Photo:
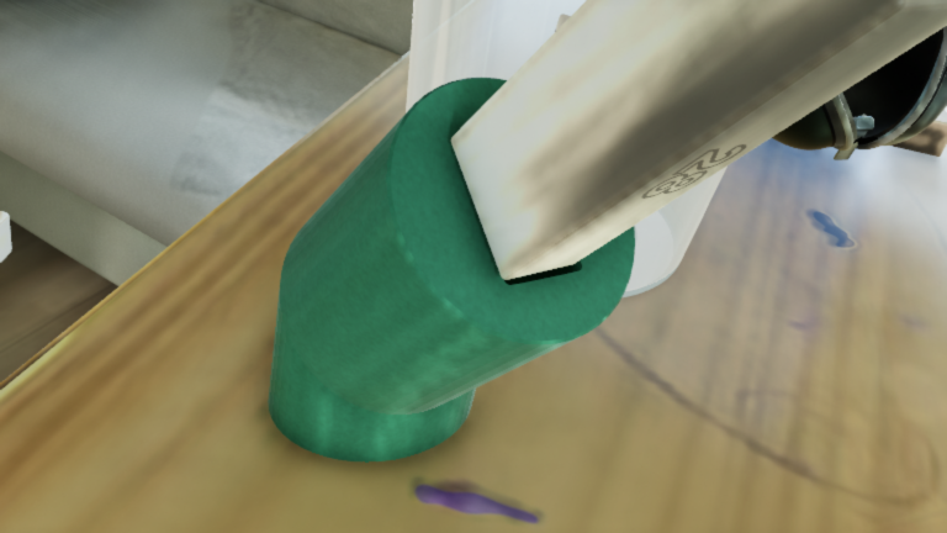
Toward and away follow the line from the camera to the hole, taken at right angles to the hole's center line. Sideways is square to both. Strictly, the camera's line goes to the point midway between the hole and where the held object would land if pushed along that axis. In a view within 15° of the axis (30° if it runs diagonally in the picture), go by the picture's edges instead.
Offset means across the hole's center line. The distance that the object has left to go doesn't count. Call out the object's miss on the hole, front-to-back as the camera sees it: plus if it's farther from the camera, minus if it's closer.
-2 mm
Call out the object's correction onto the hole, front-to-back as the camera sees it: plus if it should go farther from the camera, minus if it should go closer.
+2 mm
